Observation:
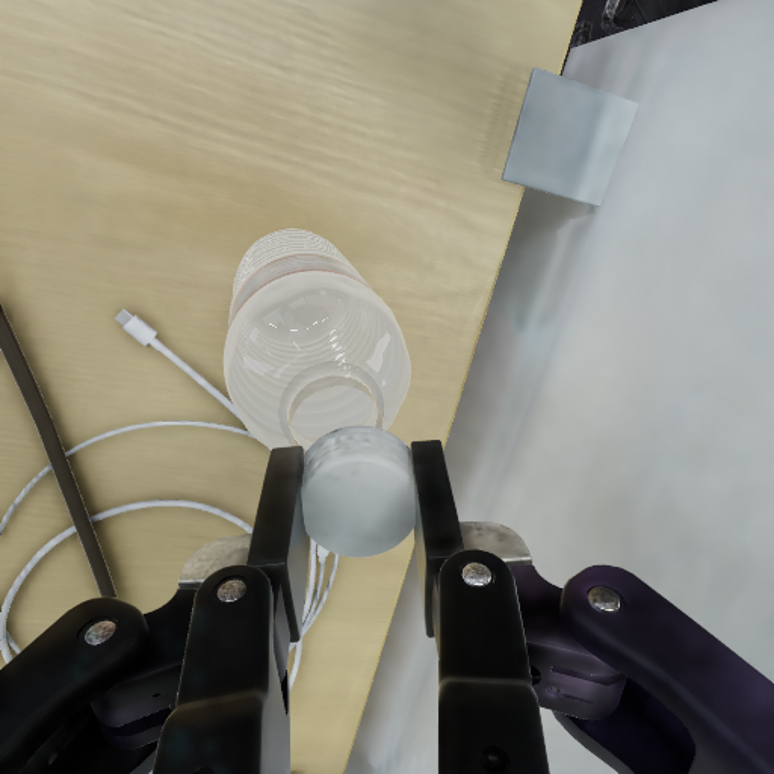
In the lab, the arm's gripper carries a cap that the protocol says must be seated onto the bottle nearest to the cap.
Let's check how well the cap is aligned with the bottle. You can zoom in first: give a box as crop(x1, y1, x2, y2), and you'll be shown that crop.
crop(240, 370, 480, 610)
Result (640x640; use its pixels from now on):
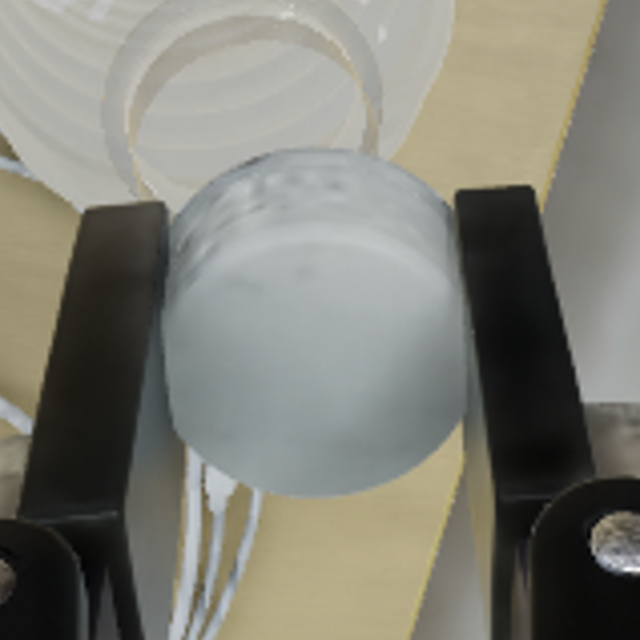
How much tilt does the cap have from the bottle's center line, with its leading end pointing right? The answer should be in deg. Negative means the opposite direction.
+9
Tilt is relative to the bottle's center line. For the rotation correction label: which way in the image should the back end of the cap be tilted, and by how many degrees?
Right, 9°
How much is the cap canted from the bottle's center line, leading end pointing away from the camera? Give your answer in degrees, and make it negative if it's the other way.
+2
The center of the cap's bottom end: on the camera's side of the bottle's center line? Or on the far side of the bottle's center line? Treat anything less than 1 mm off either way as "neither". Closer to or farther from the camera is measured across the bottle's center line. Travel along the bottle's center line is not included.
Far side
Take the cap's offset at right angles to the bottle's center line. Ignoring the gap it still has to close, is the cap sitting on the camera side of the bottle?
No
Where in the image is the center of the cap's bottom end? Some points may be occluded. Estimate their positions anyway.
[316, 292]
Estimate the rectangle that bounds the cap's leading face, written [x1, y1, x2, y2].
[151, 145, 478, 427]
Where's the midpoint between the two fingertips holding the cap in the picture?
[317, 277]
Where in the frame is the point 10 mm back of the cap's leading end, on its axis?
[317, 356]
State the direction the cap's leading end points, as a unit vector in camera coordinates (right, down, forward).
[-0.05, -0.38, 0.92]
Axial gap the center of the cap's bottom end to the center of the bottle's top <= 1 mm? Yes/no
No
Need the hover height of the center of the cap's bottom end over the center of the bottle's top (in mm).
31.7 mm
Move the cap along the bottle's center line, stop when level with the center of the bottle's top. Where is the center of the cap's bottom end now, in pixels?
[266, 138]
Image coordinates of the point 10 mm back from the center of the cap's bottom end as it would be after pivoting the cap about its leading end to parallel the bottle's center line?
[336, 355]
